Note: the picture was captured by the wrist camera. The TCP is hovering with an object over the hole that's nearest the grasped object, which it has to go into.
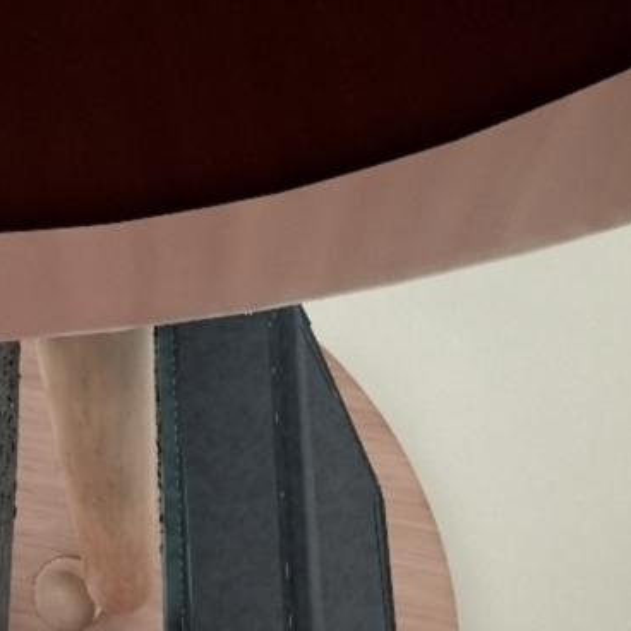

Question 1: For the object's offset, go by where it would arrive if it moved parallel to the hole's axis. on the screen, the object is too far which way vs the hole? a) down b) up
b
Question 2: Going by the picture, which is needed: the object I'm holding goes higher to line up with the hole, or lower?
lower
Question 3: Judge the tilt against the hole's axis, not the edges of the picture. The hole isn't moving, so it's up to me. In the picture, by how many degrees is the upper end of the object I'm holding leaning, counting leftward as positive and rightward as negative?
11.8°
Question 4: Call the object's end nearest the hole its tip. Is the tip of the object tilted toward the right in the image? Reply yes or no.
yes
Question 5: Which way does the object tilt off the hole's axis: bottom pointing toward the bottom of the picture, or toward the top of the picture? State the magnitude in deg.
2.5 deg up
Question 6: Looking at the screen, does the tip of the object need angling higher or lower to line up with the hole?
Lower
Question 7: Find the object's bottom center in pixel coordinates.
(120, 580)
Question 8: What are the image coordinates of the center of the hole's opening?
(69, 592)
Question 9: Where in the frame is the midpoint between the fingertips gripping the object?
(85, 92)
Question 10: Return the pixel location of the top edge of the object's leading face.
(119, 545)
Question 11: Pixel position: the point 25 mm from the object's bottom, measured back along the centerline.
(116, 548)
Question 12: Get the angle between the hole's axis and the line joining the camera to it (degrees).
15.8
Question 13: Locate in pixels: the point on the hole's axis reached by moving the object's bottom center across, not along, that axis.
(75, 584)
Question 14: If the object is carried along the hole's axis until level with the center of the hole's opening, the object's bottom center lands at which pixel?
(114, 588)
